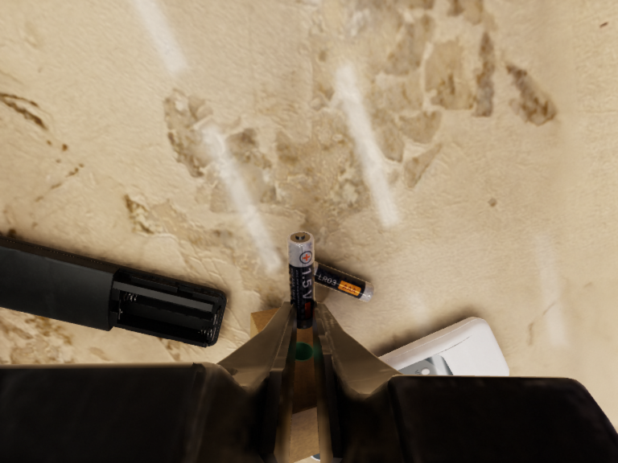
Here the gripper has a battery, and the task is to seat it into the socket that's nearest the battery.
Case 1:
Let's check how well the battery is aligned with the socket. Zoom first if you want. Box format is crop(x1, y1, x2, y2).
crop(230, 210, 380, 360)
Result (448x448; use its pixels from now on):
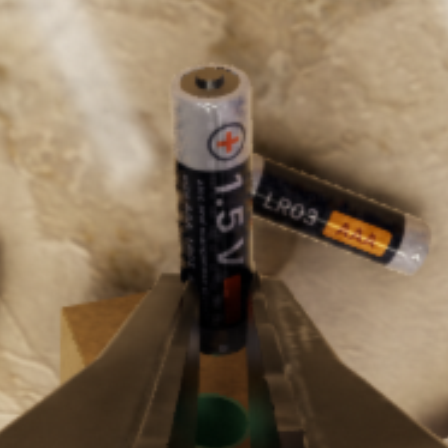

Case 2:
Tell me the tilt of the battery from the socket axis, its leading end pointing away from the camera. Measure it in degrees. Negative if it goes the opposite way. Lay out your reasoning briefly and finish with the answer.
Leading end at [219, 331]
30 mm back along its center line: [213, 166]
If it were straight, that would be at [236, 152]
The difference has a component of 13.4 px closer to the camera
At about 3.54 px/mm, that's 13.4 / 3.54 = 3.8 mm
Its rear end leans asin(3.8 / 30) = 7° that way, so its leading end points farther from the camera
=> 7

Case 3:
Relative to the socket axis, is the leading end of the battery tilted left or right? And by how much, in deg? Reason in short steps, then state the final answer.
Leading end at [219, 331]
30 mm back along its center line: [213, 166]
If it were straight, that would be at [236, 152]
The difference has a component of 22.0 px left
At about 7.47 px/mm, that's 22.0 / 7.47 = 2.9 mm
Its rear end leans asin(2.9 / 30) = 6° that way, so its leading end points right
=> right, 6°

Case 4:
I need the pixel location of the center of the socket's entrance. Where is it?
[211, 421]

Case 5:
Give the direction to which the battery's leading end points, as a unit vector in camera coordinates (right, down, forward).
[0.02, 0.87, 0.50]

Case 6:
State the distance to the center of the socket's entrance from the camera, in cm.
16.2 cm

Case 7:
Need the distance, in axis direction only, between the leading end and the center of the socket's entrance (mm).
16.6 mm

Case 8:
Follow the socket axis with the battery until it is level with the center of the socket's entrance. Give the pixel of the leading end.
[210, 419]

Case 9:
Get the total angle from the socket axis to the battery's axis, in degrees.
9°
